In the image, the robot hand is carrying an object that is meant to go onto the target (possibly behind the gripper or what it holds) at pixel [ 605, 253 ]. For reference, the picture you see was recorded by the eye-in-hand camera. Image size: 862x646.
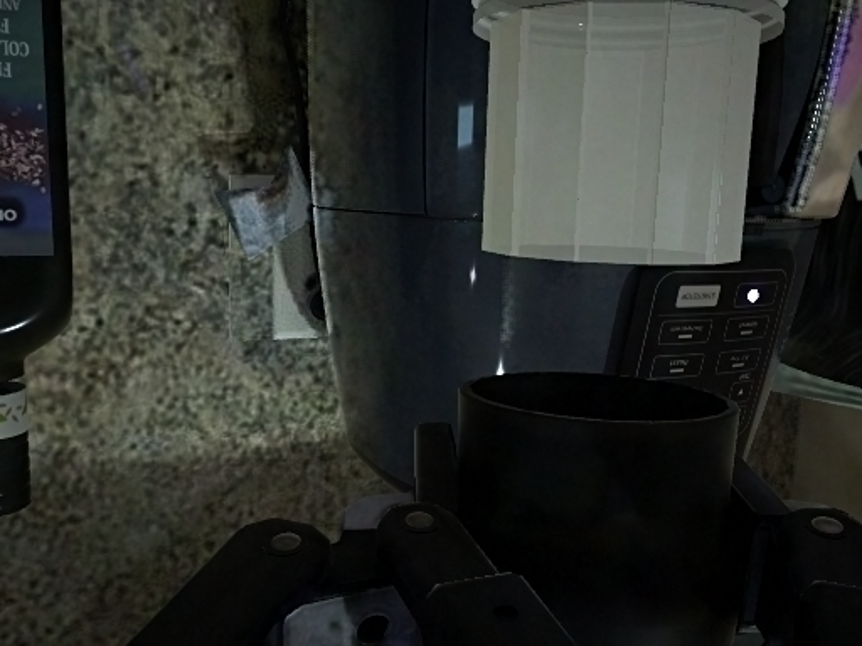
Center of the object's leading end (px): (595, 392)
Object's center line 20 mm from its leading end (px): (589, 505)
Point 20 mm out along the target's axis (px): (598, 370)
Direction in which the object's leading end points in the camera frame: [0.03, -0.99, -0.11]
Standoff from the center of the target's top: 24 mm
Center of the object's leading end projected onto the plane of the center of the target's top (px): (604, 253)
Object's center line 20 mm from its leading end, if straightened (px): (588, 503)

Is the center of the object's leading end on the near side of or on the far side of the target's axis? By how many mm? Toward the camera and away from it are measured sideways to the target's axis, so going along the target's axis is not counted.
Can't tell exactly from this view: probably between 5 mm to the near side and 12 mm to the far side. A closer look or another angle would help.

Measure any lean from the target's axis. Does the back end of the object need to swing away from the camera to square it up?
Yes

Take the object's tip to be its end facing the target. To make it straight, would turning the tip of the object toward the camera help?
Yes
